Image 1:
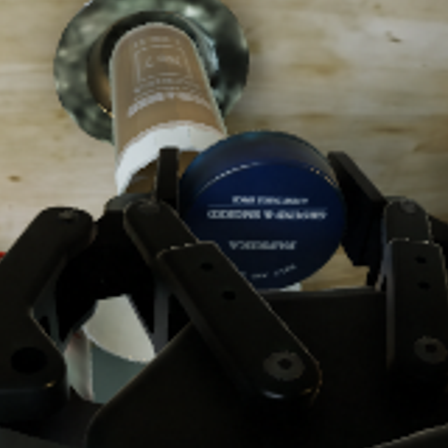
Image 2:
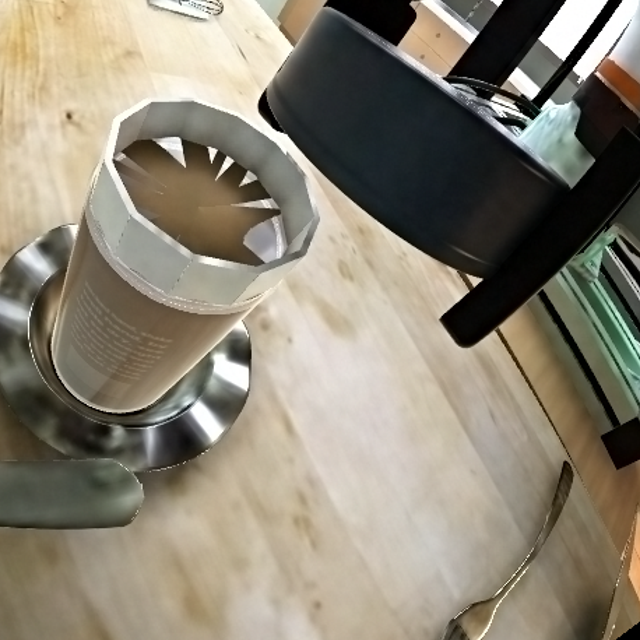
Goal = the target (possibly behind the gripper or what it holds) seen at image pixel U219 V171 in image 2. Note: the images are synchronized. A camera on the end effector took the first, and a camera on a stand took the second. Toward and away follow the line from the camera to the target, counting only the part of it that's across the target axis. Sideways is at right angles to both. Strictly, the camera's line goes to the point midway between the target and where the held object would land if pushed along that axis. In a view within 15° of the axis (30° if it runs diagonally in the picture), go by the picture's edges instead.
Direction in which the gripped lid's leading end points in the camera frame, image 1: [-0.02, -0.47, 0.88]
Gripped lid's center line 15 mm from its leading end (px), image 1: (263, 232)
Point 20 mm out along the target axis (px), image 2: (268, 91)
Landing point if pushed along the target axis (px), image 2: (327, 244)
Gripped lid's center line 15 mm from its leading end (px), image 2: (449, 96)
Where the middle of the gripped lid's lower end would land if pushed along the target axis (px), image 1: (240, 159)
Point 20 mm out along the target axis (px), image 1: (191, 238)
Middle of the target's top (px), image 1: (182, 197)
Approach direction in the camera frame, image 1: [-0.15, -0.57, 0.80]
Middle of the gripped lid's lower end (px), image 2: (397, 168)
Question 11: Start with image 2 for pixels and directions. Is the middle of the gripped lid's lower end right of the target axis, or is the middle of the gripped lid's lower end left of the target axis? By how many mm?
Right, 25.3 mm
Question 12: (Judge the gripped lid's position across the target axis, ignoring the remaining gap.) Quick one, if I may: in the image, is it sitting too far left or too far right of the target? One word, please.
right
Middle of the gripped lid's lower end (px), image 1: (256, 202)
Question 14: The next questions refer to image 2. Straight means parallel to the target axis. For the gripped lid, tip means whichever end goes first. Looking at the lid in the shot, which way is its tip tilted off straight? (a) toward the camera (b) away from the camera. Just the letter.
a
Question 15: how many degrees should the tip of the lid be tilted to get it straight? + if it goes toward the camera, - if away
-10°
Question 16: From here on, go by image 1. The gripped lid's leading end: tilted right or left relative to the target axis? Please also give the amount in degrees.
Right, 5°
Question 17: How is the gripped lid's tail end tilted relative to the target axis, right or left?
Left
